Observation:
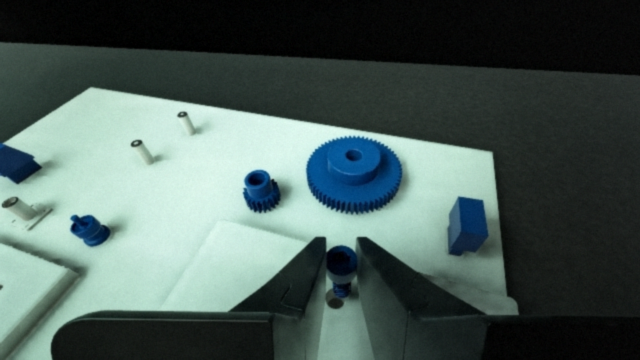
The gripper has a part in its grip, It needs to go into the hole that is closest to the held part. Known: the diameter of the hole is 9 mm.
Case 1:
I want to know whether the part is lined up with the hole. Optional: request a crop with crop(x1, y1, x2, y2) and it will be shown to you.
crop(280, 240, 380, 340)
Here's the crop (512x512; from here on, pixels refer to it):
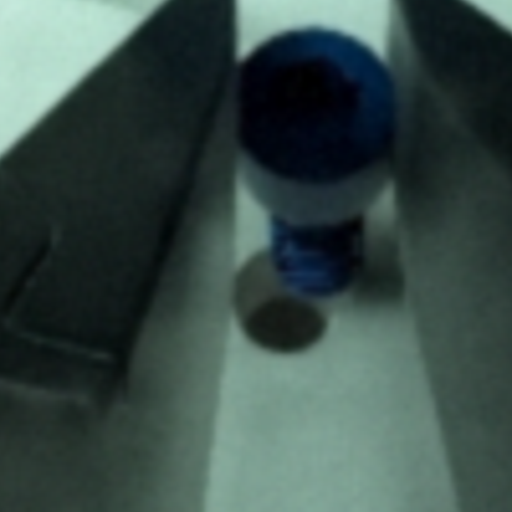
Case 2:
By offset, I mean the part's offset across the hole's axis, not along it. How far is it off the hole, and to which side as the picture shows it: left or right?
3 mm to the right
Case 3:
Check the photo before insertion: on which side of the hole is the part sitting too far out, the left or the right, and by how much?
The right, 3 mm
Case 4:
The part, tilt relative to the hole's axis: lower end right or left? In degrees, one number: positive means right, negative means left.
1
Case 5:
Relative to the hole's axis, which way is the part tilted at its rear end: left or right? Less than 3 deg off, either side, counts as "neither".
neither
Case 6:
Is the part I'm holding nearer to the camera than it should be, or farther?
It's farther than it should be.
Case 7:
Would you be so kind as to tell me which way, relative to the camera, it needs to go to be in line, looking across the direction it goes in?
Toward the camera
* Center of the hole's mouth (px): (284, 296)
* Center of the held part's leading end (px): (317, 252)
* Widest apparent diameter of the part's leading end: 94 px
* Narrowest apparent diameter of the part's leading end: 90 px
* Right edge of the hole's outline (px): (336, 298)
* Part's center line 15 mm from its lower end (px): (315, 177)
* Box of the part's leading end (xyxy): [271, 207, 363, 298]
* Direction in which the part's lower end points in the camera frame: [0.07, 0.68, 0.73]
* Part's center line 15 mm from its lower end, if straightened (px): (318, 183)
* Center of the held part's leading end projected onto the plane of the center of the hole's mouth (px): (317, 269)
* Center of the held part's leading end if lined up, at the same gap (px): (283, 280)
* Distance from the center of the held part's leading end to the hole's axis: 4 mm
